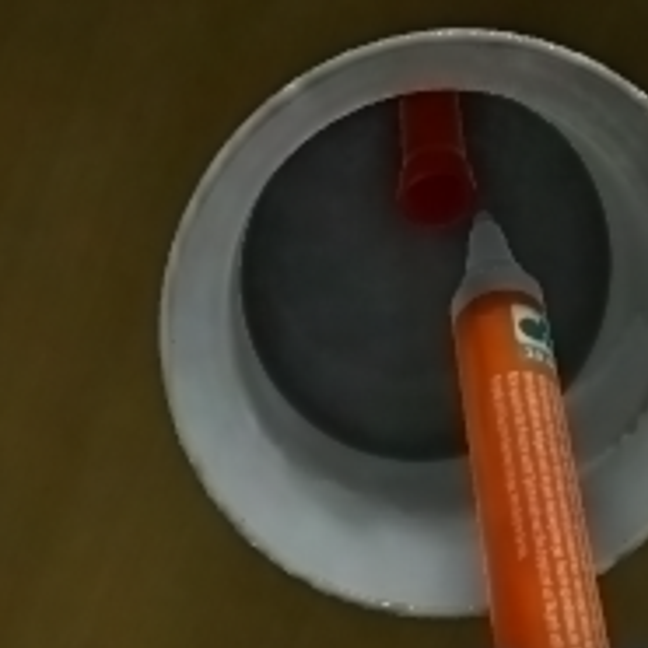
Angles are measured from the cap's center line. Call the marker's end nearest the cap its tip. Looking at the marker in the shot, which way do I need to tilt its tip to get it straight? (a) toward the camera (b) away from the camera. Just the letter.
a
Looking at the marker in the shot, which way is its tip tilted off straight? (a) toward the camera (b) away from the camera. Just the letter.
b
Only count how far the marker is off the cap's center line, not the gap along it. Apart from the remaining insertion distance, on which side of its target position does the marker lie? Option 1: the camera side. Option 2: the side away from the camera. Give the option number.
1
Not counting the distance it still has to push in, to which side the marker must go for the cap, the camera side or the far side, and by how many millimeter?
To the far side, 2.5 mm.
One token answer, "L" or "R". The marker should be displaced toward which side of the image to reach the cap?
L
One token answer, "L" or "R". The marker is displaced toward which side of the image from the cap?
R
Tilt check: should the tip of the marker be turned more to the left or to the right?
right
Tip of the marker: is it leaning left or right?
Left.
